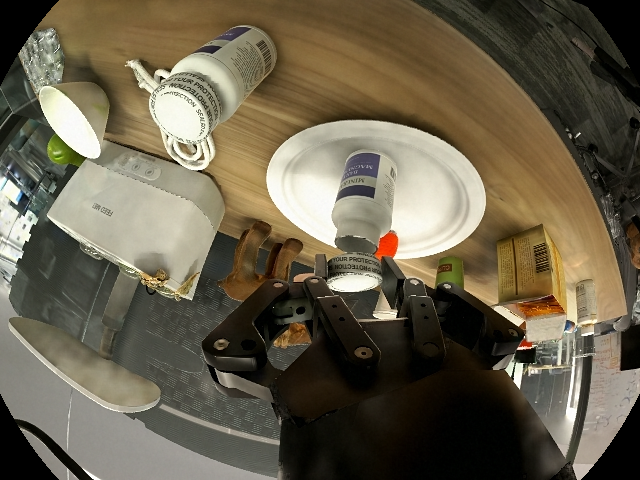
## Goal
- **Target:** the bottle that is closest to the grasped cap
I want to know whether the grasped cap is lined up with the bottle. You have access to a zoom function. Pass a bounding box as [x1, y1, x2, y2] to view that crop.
[300, 210, 400, 310]
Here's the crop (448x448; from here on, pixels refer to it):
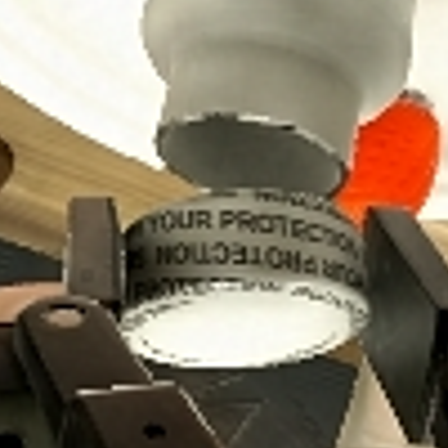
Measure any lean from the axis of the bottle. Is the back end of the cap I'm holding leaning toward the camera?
Yes.
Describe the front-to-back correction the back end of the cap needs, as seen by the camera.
Leaning away from the camera
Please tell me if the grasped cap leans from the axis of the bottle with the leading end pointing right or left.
Left
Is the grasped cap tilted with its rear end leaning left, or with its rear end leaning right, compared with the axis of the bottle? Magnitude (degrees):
15 degrees right
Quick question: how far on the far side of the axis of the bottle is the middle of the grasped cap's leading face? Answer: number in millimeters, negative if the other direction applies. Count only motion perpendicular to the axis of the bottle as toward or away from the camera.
4
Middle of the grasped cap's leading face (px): [236, 240]
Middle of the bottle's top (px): [250, 163]
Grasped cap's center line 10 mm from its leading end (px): [240, 299]
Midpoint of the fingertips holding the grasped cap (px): [235, 257]
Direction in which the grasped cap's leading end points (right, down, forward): [0.00, -0.87, 0.50]
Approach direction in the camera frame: [0.25, -0.87, 0.43]
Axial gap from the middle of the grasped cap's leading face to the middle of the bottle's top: 12 mm
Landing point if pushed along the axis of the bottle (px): [251, 174]
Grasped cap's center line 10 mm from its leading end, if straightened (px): [223, 298]
